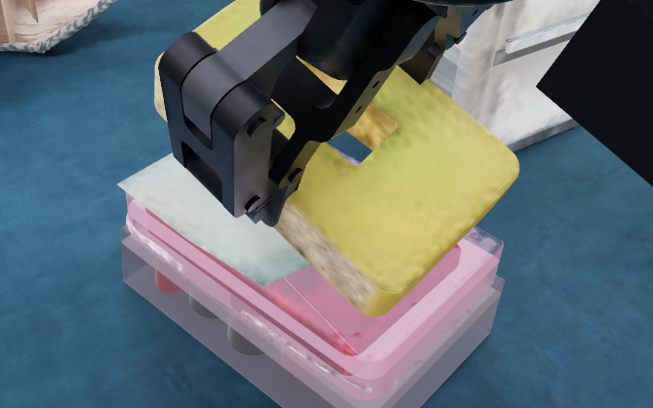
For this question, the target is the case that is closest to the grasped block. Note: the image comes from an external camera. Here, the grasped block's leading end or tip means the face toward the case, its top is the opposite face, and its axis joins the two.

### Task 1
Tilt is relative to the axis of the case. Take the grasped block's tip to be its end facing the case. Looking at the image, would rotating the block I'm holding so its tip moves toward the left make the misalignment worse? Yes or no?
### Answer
Yes

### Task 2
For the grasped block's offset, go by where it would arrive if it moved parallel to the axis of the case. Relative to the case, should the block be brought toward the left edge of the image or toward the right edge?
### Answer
It should be brought toward the left edge.

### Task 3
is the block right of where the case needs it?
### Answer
yes

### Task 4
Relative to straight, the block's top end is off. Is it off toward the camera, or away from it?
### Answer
toward
